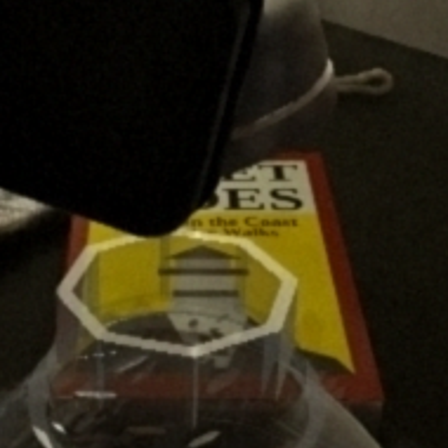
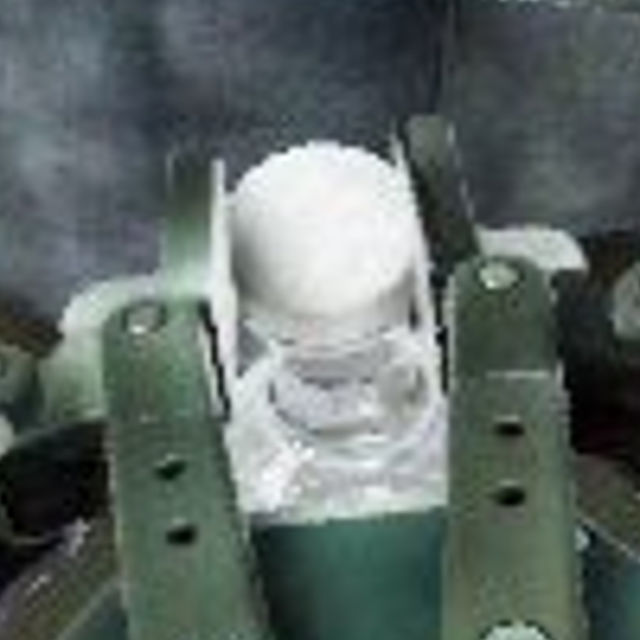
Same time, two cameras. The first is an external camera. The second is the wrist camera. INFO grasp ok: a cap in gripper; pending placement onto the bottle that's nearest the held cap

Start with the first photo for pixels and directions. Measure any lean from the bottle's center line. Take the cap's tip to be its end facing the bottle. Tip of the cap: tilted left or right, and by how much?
Right by 14°
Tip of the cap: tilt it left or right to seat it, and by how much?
Left by 14°
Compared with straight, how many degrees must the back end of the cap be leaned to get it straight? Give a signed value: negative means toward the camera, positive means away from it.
-4°
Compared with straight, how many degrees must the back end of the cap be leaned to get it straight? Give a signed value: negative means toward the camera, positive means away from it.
-4°
